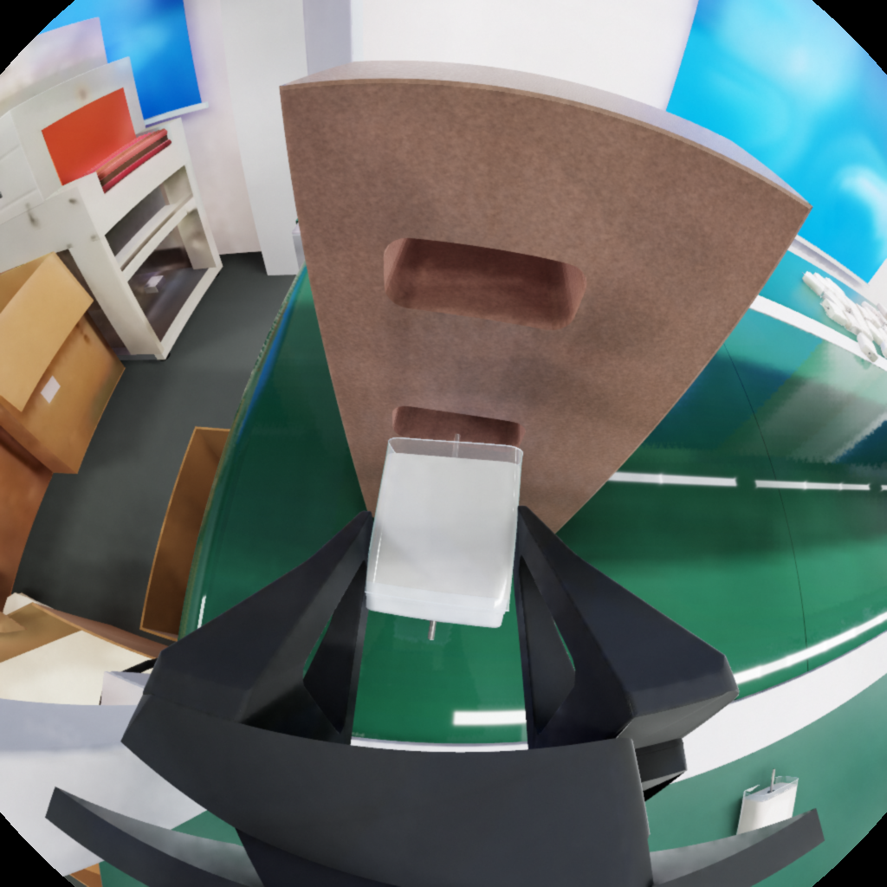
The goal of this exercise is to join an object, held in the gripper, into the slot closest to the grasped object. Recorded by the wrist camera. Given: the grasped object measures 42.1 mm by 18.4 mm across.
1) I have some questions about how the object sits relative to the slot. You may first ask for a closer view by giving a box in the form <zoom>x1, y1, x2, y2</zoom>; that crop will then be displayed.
<zoom>280, 340, 670, 730</zoom>
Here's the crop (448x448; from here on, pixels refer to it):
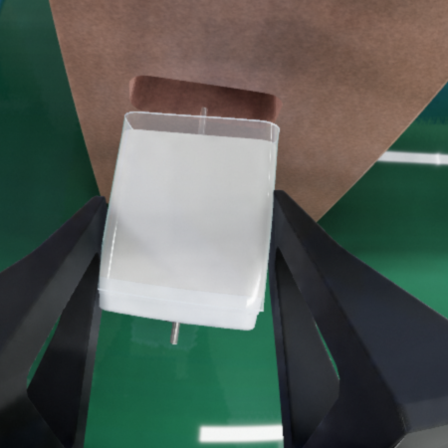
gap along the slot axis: 1.5 mm
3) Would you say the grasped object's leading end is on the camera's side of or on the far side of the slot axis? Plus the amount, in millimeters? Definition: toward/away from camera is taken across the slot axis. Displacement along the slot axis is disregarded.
0.0 mm
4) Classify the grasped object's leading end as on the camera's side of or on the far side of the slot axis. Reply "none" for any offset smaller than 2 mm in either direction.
none
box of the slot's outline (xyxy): [129, 76, 282, 127]
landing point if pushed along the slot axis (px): (205, 103)
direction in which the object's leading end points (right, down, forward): [0.13, -0.92, 0.37]
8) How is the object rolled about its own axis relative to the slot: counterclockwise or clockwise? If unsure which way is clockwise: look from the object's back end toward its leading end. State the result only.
counterclockwise
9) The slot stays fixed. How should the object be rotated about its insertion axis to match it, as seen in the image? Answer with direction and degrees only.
clockwise 10 degrees
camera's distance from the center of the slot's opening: 12.8 cm
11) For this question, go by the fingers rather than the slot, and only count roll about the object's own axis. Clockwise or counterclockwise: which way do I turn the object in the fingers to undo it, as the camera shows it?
clockwise
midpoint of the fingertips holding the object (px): (187, 211)
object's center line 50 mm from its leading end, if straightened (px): (180, 287)
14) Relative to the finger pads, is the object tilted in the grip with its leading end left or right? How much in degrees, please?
right, 6°
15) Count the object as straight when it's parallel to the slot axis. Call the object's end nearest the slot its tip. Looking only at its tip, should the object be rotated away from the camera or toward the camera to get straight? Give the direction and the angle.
Away from the camera, 9°
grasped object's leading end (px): (204, 108)
